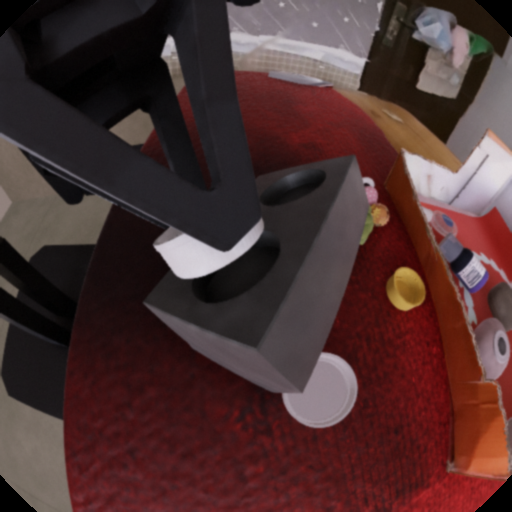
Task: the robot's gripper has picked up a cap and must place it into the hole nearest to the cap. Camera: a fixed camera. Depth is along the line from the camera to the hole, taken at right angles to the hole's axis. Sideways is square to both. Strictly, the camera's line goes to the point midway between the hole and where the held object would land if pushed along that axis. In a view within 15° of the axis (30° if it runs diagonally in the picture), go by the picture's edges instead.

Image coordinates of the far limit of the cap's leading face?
(212, 239)
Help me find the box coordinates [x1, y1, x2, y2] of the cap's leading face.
[178, 223, 265, 281]
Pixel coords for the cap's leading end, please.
(220, 249)
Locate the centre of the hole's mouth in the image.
(233, 262)
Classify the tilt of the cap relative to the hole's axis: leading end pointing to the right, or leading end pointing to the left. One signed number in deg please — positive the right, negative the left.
-4
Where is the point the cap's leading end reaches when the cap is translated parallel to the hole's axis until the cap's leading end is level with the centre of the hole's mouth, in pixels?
(229, 262)
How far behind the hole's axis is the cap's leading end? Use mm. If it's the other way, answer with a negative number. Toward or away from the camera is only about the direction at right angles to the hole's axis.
1.2
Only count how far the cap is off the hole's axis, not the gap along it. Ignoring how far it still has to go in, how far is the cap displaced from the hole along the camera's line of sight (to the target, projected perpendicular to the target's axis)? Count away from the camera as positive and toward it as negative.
+1.2 mm
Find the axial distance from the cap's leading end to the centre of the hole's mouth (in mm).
6.2 mm
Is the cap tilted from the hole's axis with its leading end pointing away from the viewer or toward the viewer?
toward
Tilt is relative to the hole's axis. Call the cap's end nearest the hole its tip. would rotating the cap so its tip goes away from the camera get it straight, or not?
yes
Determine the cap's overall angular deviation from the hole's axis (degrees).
9°
